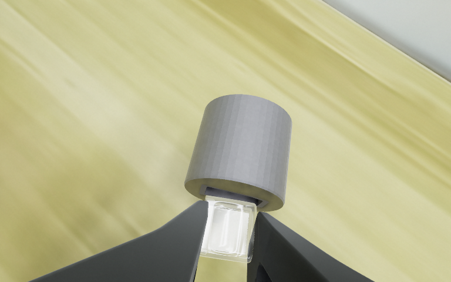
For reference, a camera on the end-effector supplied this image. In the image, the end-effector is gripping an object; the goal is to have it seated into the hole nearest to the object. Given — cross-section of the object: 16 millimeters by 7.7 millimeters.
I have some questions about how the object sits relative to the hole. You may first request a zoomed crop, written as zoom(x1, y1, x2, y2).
zoom(160, 142, 300, 282)
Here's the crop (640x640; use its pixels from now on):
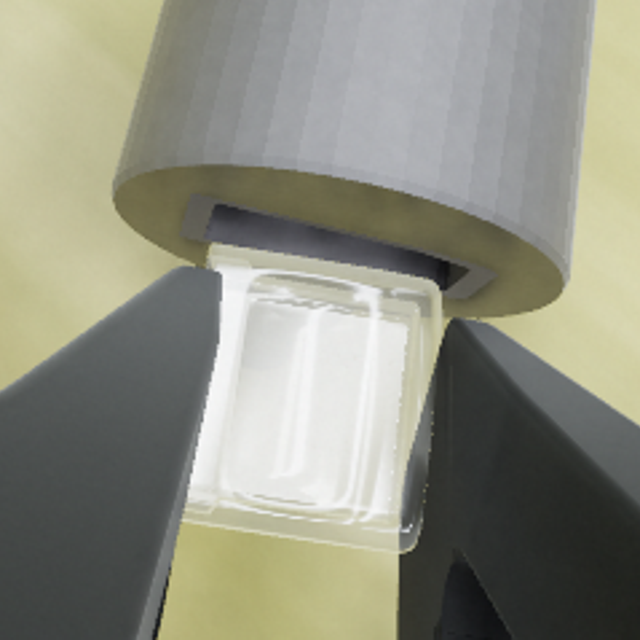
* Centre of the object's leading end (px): [325, 268]
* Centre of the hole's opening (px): [334, 251]
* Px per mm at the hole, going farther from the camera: 3.9
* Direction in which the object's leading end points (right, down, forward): [0.14, -0.89, 0.43]
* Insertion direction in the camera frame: [0.19, -0.87, 0.45]
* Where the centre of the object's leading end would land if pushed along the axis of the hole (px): [329, 244]

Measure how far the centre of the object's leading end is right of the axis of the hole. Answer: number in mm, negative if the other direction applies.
0

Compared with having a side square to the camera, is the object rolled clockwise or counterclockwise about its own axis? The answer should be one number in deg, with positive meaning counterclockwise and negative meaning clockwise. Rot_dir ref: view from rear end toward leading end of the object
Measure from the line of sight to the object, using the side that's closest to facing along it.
-1

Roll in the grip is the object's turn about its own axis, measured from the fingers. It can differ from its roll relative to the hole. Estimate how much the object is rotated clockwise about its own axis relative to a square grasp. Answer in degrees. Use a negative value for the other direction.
-6

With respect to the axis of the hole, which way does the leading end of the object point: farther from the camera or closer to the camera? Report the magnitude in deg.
2 deg closer

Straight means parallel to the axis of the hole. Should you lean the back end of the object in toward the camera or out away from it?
toward

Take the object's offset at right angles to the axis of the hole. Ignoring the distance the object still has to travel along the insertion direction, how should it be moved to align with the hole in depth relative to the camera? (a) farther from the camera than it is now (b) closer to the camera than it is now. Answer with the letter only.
a

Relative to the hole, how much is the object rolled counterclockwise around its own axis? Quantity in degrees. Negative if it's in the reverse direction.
+7

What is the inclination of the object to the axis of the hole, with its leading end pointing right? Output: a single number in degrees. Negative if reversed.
-3

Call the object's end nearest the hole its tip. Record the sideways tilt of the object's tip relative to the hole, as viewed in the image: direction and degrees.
Left, 3°
